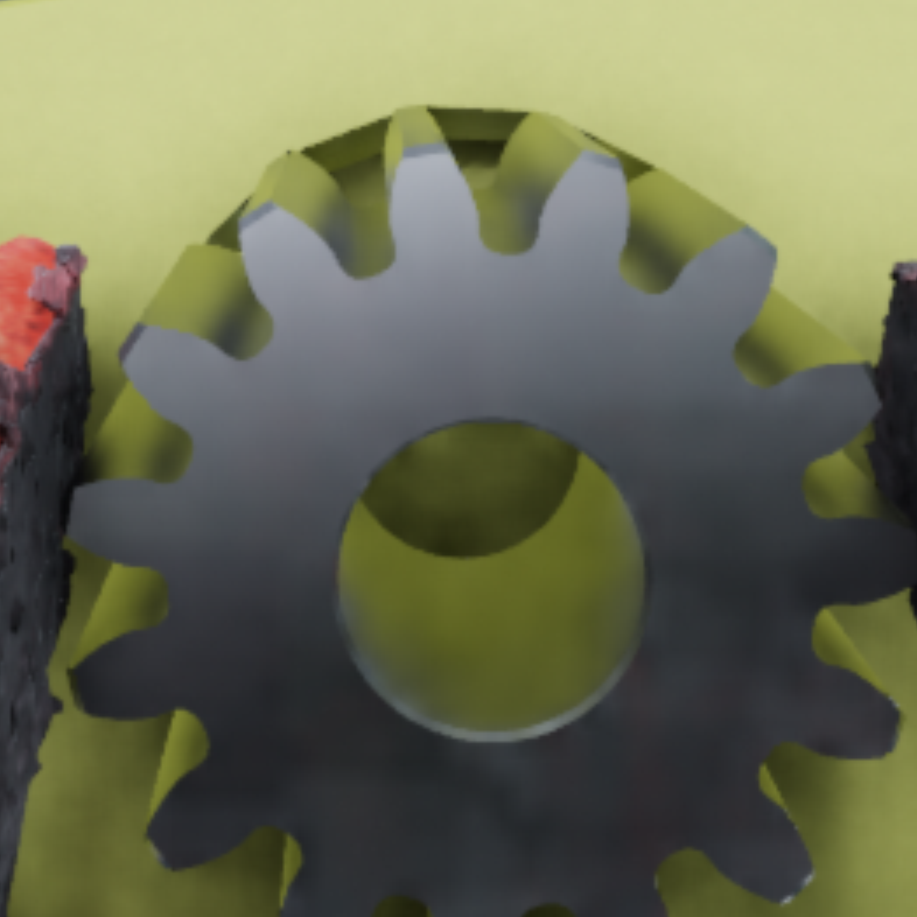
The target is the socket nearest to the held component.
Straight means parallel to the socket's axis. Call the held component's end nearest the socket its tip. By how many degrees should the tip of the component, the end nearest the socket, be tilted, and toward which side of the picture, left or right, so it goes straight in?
3° to the right
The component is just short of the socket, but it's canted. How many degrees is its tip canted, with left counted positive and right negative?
+3°
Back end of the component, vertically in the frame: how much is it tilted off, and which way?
14°, down
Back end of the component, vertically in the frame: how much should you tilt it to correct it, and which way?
14°, up
